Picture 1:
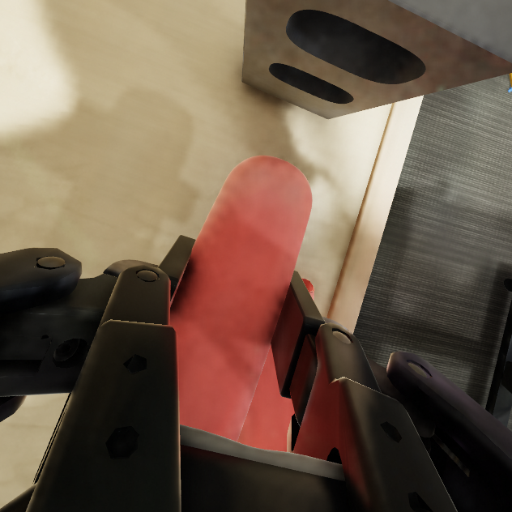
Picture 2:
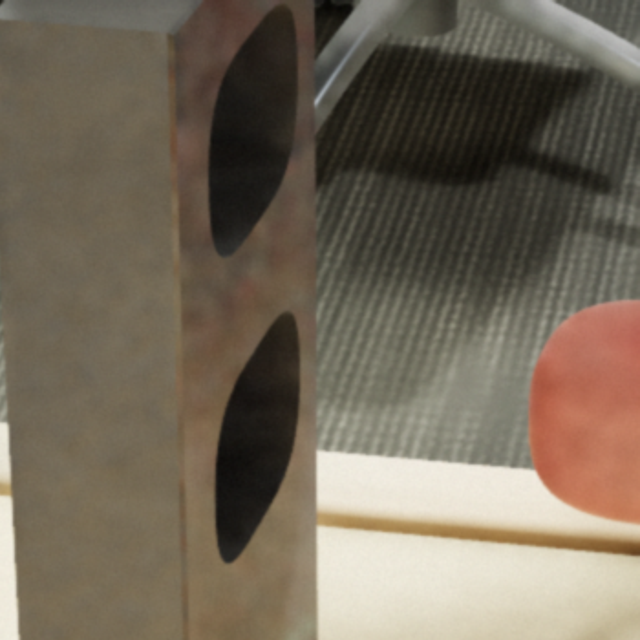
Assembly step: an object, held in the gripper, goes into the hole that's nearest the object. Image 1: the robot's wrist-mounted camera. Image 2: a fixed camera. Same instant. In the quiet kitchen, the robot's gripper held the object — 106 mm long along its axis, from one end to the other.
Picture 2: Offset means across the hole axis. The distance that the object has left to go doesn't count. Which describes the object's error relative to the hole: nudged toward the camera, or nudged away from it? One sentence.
It's nudged toward the camera.
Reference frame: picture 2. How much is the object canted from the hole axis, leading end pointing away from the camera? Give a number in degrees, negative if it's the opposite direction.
0
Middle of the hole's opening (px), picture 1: (310, 85)
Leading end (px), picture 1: (282, 159)
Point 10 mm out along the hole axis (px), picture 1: (301, 105)
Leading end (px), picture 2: (532, 397)
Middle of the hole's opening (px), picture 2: (259, 435)
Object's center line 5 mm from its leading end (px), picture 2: (573, 401)
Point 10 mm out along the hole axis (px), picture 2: (335, 444)
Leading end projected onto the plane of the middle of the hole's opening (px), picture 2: (255, 366)
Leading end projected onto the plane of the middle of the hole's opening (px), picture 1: (314, 78)
